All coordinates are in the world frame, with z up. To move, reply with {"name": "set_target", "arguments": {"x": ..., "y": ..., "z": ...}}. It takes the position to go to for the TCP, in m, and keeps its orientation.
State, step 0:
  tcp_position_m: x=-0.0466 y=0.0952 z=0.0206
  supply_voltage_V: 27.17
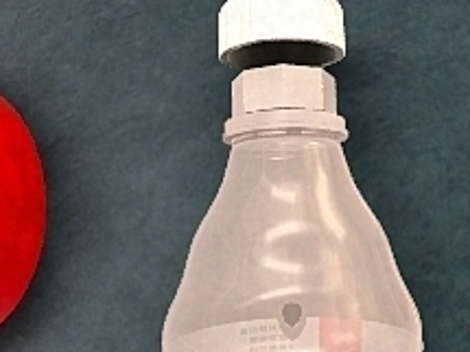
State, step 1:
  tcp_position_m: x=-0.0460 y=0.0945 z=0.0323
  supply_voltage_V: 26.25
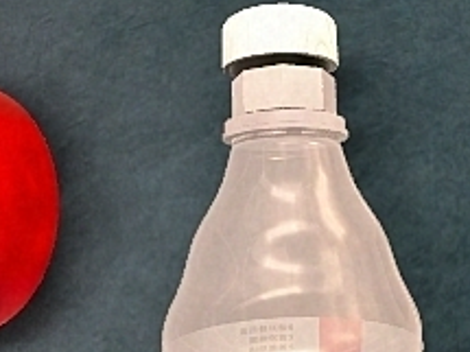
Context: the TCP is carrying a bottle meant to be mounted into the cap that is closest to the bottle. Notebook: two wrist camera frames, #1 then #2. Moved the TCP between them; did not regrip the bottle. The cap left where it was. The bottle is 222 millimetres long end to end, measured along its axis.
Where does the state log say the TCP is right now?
x=-0.0460 y=0.0945 z=0.0323

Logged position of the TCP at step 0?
x=-0.0466 y=0.0952 z=0.0206
